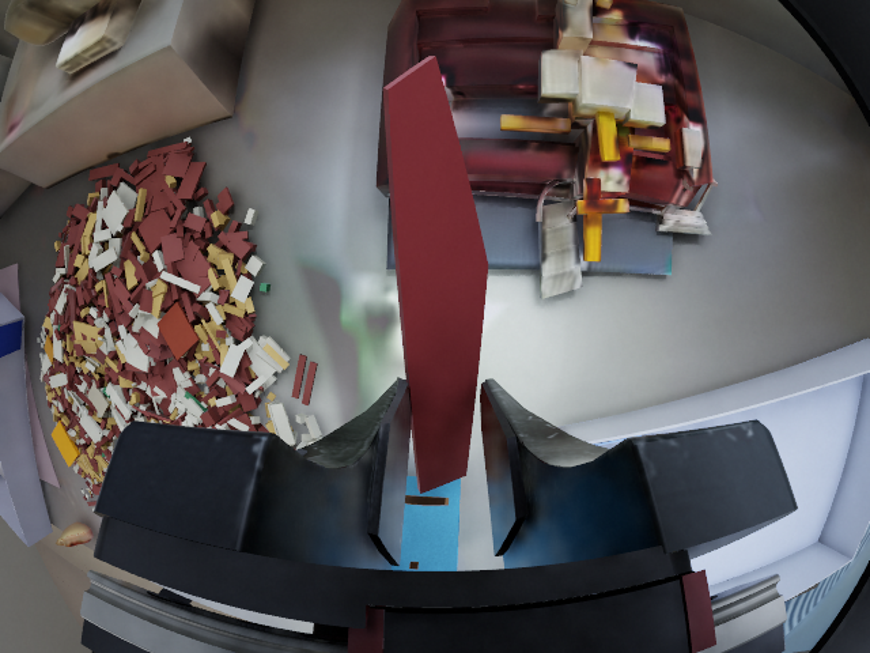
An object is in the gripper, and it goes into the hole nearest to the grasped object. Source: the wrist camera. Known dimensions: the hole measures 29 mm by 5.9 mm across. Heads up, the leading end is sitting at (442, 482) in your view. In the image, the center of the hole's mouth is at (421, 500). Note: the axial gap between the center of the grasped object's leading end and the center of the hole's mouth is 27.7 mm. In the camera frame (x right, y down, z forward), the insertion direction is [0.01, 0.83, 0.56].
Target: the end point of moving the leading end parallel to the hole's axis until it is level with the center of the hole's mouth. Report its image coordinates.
(442, 506)
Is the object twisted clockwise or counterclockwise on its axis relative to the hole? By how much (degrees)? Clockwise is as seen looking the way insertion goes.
28° counterclockwise
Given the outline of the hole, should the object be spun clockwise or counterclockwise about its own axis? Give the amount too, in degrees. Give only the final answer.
28° clockwise
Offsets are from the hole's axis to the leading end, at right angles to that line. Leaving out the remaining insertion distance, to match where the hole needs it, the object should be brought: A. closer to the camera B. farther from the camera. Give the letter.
B
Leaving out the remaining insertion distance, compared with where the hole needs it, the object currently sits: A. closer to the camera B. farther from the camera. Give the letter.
A
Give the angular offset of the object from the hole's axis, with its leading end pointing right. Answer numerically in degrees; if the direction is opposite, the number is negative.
1
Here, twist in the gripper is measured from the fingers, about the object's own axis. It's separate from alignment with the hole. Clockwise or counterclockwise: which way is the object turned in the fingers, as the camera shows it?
counterclockwise
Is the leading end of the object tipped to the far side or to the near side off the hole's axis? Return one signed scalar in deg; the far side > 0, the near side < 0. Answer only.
7
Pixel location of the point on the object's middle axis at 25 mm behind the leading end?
(442, 460)
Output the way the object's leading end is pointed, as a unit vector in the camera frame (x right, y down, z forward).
[0.02, 0.76, 0.65]
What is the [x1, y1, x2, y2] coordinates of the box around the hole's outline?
[397, 495, 445, 505]
